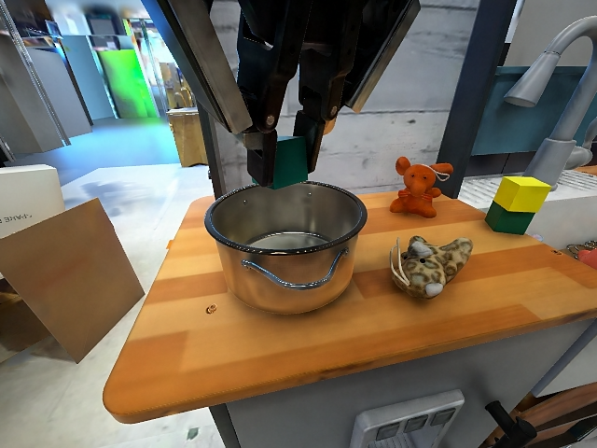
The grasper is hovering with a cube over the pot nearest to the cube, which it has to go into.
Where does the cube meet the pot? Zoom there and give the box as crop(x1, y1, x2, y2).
crop(140, 30, 510, 400)
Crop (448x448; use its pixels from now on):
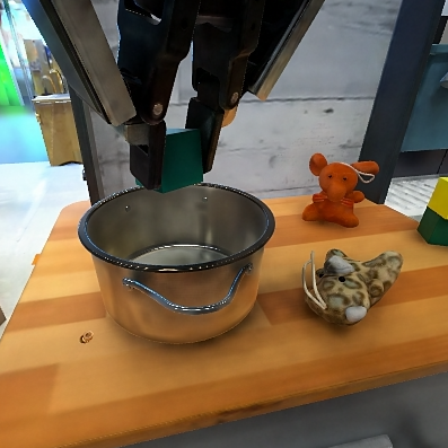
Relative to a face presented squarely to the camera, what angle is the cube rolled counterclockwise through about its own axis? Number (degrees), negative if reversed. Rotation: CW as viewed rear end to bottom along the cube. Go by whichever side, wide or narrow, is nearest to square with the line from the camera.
33
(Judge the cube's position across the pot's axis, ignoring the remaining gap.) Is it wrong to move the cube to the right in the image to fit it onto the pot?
No
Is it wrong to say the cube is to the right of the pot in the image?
Yes
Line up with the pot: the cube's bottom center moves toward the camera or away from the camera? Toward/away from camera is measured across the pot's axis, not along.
away
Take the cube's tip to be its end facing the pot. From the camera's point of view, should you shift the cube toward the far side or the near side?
The far side
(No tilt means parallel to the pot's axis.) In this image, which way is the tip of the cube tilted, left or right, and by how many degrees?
Right, 4 degrees
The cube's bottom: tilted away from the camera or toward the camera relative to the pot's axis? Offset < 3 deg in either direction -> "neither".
toward
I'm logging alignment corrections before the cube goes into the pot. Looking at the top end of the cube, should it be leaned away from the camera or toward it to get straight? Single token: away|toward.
toward
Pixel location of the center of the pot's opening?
(177, 212)
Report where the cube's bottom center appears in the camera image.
(169, 183)
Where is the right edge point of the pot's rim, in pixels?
(263, 208)
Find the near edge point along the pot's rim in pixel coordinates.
(181, 264)
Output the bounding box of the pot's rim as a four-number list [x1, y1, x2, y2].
[86, 183, 267, 264]
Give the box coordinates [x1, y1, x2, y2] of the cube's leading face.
[135, 174, 204, 194]
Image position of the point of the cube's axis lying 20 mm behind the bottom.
(165, 148)
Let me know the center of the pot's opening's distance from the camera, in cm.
19.5 cm
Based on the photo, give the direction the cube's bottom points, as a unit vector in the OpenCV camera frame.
[0.09, 0.90, 0.43]
